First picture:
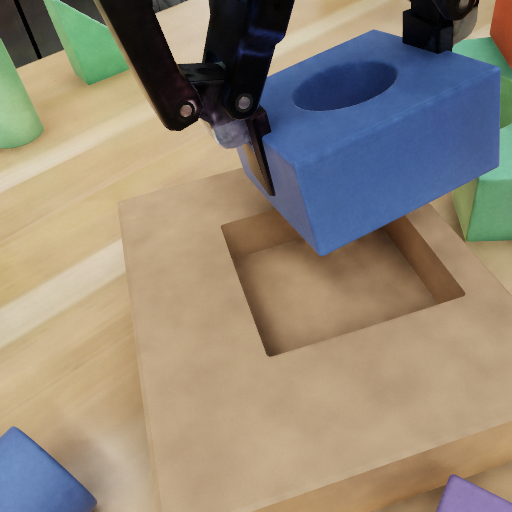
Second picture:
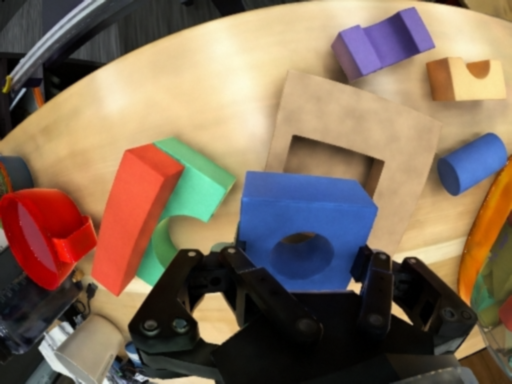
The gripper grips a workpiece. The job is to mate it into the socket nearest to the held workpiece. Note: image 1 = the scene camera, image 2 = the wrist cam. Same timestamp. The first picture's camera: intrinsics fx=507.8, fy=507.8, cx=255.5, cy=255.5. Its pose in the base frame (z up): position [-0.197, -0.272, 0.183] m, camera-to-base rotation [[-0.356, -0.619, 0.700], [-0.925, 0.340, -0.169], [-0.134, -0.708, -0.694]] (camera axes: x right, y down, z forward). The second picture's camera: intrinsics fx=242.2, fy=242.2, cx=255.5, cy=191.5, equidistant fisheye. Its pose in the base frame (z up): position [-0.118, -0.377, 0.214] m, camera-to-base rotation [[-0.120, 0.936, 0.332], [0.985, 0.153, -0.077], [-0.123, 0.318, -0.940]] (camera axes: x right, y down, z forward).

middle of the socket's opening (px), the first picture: (330, 256)
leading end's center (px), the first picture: (358, 171)
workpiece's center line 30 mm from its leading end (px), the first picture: (345, 104)
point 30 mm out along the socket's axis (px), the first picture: (327, 198)
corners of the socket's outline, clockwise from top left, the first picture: (219, 224), (376, 180), (469, 294), (267, 359)
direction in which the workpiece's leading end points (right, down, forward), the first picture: [0.29, 0.74, 0.61]
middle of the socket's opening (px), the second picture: (326, 194)
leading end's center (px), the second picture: (295, 223)
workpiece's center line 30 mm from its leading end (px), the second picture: (301, 250)
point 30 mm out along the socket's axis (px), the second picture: (333, 208)
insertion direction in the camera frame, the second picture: [0.12, -0.32, 0.94]
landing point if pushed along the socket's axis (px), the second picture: (294, 210)
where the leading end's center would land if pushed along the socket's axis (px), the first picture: (357, 213)
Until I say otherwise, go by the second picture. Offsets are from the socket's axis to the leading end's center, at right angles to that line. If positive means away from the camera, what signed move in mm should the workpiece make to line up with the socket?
-6.9 mm
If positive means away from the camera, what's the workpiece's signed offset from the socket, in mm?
+6.9 mm
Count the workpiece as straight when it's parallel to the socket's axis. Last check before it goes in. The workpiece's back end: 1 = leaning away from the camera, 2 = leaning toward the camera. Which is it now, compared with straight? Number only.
1
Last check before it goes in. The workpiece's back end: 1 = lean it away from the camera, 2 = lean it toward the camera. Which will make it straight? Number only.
2
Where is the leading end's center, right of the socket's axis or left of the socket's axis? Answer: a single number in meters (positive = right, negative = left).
-0.0281
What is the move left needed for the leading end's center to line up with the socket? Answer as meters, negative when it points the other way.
-0.0281
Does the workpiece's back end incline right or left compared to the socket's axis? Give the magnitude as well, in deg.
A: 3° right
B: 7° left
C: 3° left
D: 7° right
A
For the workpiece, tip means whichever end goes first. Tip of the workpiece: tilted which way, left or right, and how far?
3° to the left
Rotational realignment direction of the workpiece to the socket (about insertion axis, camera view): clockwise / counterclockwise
clockwise
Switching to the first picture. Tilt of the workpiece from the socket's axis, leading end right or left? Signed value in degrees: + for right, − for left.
9
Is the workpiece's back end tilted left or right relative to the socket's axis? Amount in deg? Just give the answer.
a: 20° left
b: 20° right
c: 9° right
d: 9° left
d
